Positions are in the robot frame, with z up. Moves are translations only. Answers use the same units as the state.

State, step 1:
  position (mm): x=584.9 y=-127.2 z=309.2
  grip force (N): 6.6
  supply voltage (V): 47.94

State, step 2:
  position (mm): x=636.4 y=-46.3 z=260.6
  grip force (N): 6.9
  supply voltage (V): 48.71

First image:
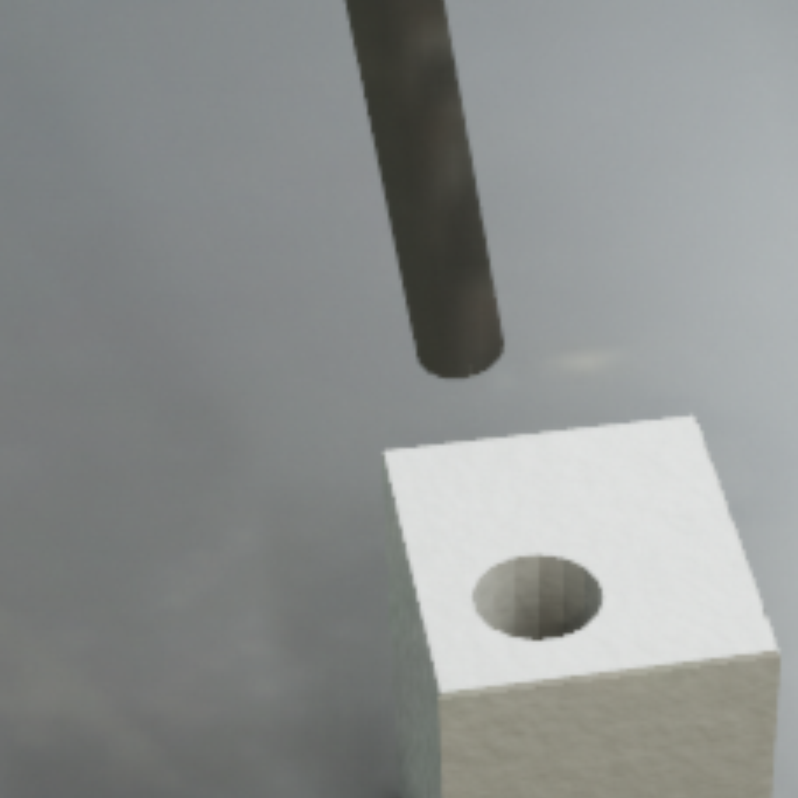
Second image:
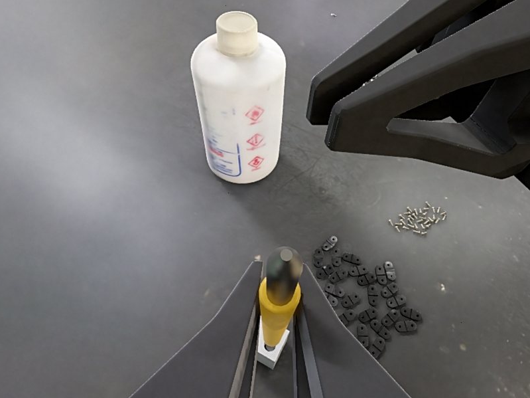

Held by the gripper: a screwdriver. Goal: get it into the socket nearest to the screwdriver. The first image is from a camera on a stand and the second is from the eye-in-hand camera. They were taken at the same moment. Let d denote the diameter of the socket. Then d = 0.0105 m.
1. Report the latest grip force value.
6.9 N

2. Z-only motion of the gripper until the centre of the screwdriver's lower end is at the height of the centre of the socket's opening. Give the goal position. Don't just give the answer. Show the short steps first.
Now at x=636.4 y=-46.3 z=260.6
Move by x=0.0 y=0.0 z=-26.8
x: 636.4 + 0.0 = 636.4
y: -46.3 + 0.0 = -46.3
z: 260.6 - 26.8 = 233.8
Final answer: x=636.4 y=-46.3 z=233.8

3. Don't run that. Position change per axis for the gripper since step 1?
x=51.5 y=80.9 z=-48.6

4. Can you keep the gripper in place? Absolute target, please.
x=636.4 y=-46.3 z=260.6
